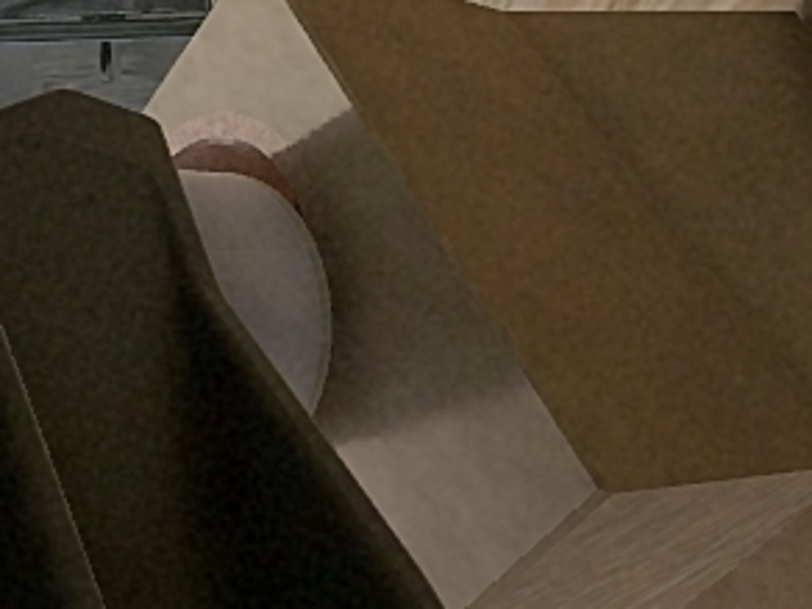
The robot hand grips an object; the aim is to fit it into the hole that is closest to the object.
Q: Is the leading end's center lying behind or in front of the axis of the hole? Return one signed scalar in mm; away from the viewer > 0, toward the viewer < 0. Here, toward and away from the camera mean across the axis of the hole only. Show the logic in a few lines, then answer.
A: Leading end at [230, 319], hole at [207, 289]
Gap along the axis ≈ 1.9 mm
Pushed straight in, it lands at [242, 320]
Its miss has a component of 36.1 px toward the viewer
Scale that way ≈ 5.39 px/mm
Offset = 36.1 / 5.39 = 6.7 mm
So: -6.7
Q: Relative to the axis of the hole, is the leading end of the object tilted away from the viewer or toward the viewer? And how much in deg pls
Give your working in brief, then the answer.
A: Leading end at [230, 319]
10 mm back along its center line: [162, 322]
If it were straight, that would be at [160, 318]
The difference has a component of 1.8 px toward the viewer
At about 5.46 px/mm, that's 1.8 / 5.46 = 0.3 mm
Its rear end leans asin(0.3 / 10) = 2° that way, so its leading end points away from the viewer
So: 2° away
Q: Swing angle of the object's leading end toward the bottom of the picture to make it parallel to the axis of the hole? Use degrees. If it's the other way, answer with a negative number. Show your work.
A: Leading end at [230, 319]
10 mm back along its center line: [162, 322]
If it were straight, that would be at [160, 318]
The difference has a component of 4.6 px toward the bottom of the picture
At about 9.25 px/mm, that's 4.6 / 9.25 = 0.5 mm
Its rear end leans asin(0.5 / 10) = 3° that way, so its leading end points toward the top of the picture
So: 3
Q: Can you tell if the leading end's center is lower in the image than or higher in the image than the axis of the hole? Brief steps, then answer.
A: Leading end at [230, 319], hole at [207, 289]
Gap along the axis ≈ 1.9 mm
Pushed straight in, it lands at [242, 320]
Its miss has a component of 29.2 px toward the bottom of the picture
Scale that way ≈ 8.59 px/mm
Offset = 29.2 / 8.59 = 3.4 mm
So: lower
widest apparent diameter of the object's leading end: 297 px
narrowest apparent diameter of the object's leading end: 194 px
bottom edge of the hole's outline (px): [201, 449]
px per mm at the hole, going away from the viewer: 5.2
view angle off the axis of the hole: 51°
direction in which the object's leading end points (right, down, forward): [0.73, 0.09, 0.68]
